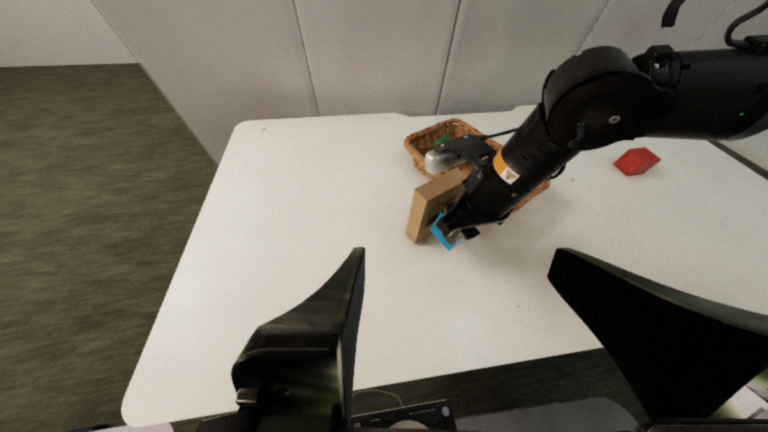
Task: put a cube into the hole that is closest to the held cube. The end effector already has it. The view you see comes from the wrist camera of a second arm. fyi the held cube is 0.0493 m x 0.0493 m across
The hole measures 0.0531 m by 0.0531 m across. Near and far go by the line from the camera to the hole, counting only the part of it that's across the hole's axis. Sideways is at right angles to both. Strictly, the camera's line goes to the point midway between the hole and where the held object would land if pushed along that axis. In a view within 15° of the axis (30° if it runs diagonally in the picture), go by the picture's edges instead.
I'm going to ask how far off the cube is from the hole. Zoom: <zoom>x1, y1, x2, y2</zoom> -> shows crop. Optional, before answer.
<zoom>390, 150, 490, 250</zoom>
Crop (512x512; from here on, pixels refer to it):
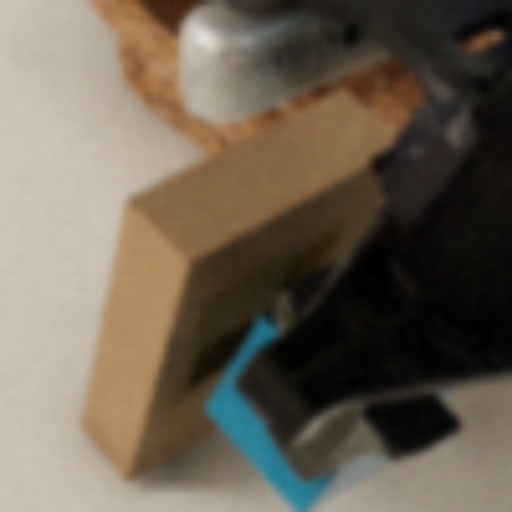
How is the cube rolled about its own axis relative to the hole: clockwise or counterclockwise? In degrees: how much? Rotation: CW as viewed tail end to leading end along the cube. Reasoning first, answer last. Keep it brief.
Across its leading end, its midline runs from (250, 385) to (310, 292)
Matched to the hole, that would run from (261, 379) to (298, 298)
So it's rolled about 13° clockwise
Answer: clockwise, 13°
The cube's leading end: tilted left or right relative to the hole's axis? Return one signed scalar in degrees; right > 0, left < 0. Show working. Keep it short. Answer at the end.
Leading end at (279, 341)
10 mm back along its center line: (299, 362)
If it were straight, that would be at (299, 361)
The difference has a component of 0.4 px left
At about 3.02 px/mm, that's 0.4 / 3.02 = 0.1 mm
Its tail end leans asin(0.1 / 10) = 1° that way, so its leading end points right
Answer: 1
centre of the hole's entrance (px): (256, 317)
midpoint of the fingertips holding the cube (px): (350, 410)
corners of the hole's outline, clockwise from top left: (214, 304), (332, 236), (293, 328), (185, 392)
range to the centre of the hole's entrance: 41.9 cm
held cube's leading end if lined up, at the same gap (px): (283, 343)
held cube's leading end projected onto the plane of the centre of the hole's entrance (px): (252, 314)
